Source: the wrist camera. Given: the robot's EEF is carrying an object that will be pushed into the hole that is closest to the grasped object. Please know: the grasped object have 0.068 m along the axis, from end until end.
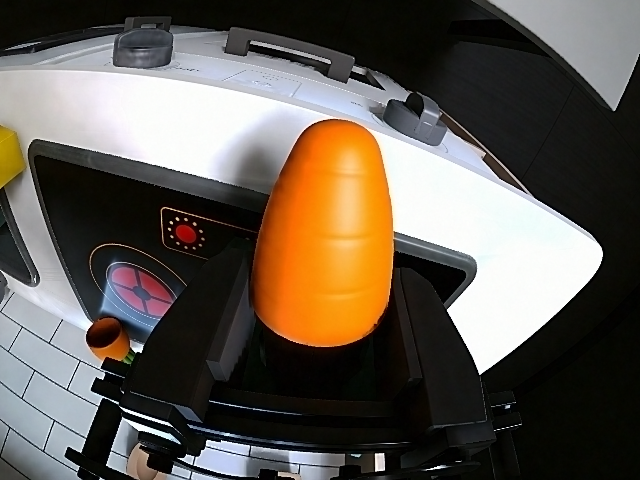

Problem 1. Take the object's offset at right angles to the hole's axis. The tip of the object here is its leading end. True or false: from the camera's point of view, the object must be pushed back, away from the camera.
True
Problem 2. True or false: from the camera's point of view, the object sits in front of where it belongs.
True
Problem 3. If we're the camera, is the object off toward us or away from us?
toward us
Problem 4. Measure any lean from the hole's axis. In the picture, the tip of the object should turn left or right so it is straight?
right
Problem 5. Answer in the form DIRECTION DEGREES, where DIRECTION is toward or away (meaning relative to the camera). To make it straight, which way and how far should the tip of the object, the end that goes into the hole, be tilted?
away 7
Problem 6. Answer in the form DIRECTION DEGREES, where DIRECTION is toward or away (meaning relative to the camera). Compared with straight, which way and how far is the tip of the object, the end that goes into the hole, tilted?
toward 7
